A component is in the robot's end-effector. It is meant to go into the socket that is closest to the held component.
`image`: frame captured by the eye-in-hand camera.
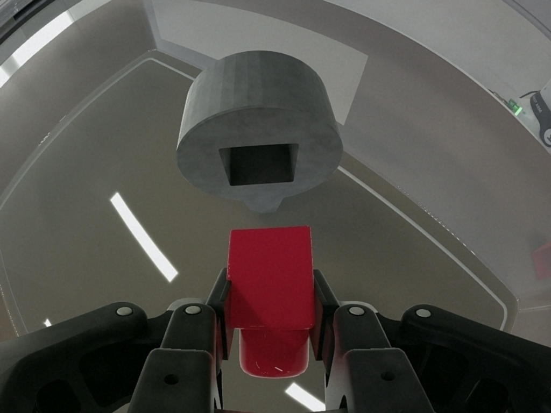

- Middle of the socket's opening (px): (260, 167)
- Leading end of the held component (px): (274, 242)
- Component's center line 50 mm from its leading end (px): (274, 358)
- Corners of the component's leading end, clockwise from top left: (229, 229), (310, 225), (310, 252), (248, 254)
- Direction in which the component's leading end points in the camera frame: [0.00, -0.87, 0.50]
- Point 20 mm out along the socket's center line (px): (262, 206)
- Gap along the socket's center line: 33.7 mm
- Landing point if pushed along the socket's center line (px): (269, 176)
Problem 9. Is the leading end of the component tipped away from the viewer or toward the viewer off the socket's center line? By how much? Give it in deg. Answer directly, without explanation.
Away, 7°
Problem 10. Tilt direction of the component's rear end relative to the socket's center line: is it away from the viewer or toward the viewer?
Toward
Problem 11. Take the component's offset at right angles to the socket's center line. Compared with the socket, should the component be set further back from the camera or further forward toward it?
Further forward
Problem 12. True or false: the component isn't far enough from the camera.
False
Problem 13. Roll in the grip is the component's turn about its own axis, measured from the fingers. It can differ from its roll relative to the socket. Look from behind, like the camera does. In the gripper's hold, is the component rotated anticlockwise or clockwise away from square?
It's rotated anticlockwise by 10 degrees.
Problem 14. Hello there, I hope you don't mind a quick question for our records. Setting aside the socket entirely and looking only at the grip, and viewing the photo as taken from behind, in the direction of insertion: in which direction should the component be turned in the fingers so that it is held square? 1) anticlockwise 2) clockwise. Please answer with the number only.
2
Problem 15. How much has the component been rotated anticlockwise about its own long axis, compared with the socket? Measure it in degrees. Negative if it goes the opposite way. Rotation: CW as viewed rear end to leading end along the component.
8
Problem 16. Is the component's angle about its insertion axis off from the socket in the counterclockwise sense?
Yes.
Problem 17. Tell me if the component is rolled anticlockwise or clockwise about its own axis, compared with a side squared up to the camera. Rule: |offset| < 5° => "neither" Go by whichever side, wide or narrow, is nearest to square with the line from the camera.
Anticlockwise
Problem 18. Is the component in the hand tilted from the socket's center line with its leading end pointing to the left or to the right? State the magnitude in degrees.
Right, 5°
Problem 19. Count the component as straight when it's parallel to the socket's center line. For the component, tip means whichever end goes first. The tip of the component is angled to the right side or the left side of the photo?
It is angled to the right side.
